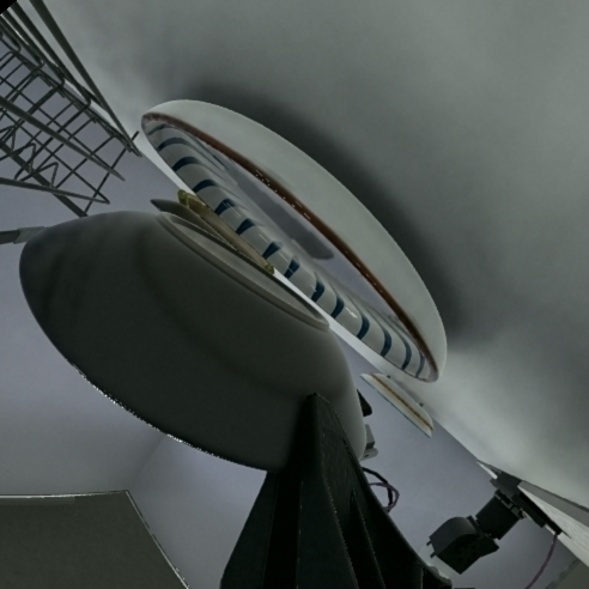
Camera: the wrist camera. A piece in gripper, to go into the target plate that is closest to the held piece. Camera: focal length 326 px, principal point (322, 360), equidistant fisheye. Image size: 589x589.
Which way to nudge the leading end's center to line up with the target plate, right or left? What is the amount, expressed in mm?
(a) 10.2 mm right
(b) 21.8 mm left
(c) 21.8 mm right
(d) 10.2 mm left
a
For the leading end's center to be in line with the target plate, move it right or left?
Right
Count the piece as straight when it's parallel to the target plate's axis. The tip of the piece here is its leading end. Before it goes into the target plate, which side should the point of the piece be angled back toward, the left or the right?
It should be angled back toward the right.
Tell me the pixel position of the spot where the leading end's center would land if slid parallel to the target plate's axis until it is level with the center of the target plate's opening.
(268, 242)
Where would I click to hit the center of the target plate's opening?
(281, 256)
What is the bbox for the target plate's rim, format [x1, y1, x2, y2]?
[144, 122, 429, 379]
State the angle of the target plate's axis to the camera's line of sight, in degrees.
84
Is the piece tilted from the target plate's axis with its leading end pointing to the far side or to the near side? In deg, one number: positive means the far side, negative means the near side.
-6
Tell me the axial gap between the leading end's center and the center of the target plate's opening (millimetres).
15.2
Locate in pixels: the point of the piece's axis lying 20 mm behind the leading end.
(226, 297)
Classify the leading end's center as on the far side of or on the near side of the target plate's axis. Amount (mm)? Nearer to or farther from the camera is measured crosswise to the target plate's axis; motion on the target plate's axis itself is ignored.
Hard to tell from this view: somewhere between 15.0 mm to the near side and 9.0 mm to the far side. A closer look or another angle would help.
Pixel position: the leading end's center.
(248, 264)
